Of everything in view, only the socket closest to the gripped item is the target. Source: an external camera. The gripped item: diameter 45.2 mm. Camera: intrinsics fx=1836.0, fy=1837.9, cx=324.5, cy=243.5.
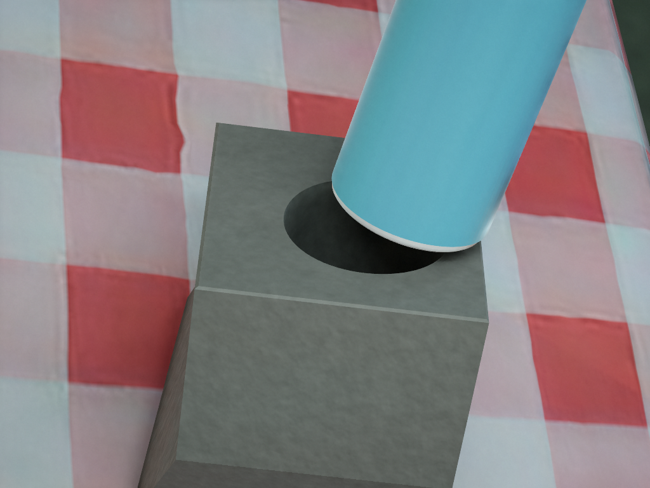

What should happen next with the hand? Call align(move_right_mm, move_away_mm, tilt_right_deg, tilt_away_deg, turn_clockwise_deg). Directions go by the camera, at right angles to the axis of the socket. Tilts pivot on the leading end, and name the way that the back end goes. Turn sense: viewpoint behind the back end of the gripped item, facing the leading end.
align(-9.9, -1.4, -10, -4, 0)
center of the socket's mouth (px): (366,225)
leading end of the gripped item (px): (405,210)
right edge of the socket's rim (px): (449,240)
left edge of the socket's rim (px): (282,211)
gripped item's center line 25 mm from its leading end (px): (436,133)
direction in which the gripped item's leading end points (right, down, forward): [-0.30, 0.82, 0.49]
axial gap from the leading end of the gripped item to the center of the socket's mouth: 6.1 mm
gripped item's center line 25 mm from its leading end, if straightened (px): (420,132)
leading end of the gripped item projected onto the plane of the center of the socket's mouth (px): (402,229)
